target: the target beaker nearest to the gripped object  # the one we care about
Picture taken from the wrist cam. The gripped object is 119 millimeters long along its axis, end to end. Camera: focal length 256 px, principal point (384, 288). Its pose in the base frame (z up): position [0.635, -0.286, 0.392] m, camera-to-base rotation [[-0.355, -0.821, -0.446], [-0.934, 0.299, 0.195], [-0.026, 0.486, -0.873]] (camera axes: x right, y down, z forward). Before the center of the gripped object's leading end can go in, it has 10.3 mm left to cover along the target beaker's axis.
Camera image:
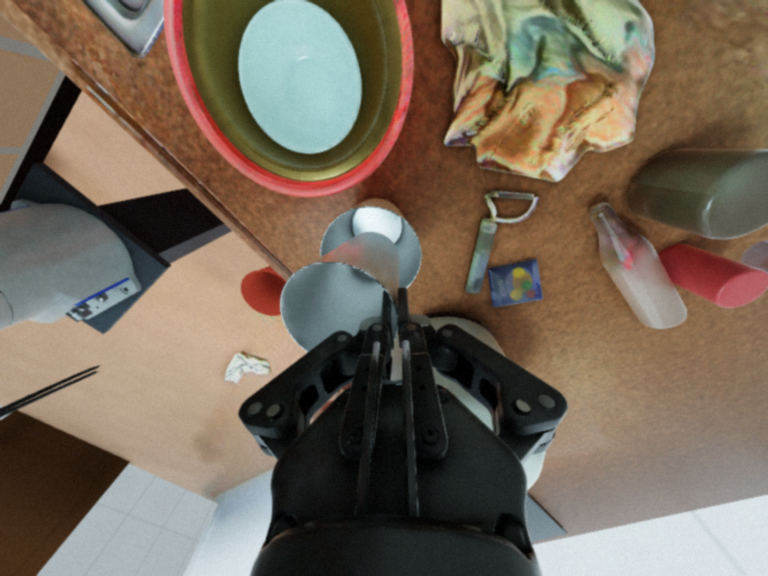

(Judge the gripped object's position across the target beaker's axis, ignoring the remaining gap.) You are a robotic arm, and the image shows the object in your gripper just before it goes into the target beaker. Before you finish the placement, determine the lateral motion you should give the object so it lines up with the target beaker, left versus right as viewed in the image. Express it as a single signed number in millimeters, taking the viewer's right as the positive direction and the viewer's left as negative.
-2.0 mm
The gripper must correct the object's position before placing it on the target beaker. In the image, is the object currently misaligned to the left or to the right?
To the right
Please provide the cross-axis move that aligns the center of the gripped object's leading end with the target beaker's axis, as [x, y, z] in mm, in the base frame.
[-3.2, 4.3, 0.0]
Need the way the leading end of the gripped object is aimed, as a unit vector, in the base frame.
[-0.09, -0.10, -0.99]
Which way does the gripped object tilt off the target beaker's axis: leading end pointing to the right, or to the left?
right
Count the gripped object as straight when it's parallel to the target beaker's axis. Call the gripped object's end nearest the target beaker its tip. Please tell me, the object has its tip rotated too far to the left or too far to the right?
Too far to the right.
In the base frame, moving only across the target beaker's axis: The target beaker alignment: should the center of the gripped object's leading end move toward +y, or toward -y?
+y
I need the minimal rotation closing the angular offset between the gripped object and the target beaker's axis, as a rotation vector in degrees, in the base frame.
[6, -5, 0]
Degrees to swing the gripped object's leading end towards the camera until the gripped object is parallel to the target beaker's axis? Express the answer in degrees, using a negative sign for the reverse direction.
1.3
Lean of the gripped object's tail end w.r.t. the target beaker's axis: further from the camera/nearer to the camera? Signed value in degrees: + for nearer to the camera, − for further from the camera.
1.3
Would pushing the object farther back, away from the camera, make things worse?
No
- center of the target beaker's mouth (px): (370, 258)
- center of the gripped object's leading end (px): (372, 258)
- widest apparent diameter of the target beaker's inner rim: 99 px
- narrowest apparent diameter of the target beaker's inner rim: 92 px
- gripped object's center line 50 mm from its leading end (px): (362, 276)
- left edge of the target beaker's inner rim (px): (321, 249)
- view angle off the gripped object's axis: 22.7°
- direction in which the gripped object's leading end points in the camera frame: [0.15, -0.44, 0.89]
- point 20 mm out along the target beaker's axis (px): (369, 265)
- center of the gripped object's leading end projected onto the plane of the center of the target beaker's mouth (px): (373, 254)
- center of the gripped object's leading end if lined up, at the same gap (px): (370, 261)
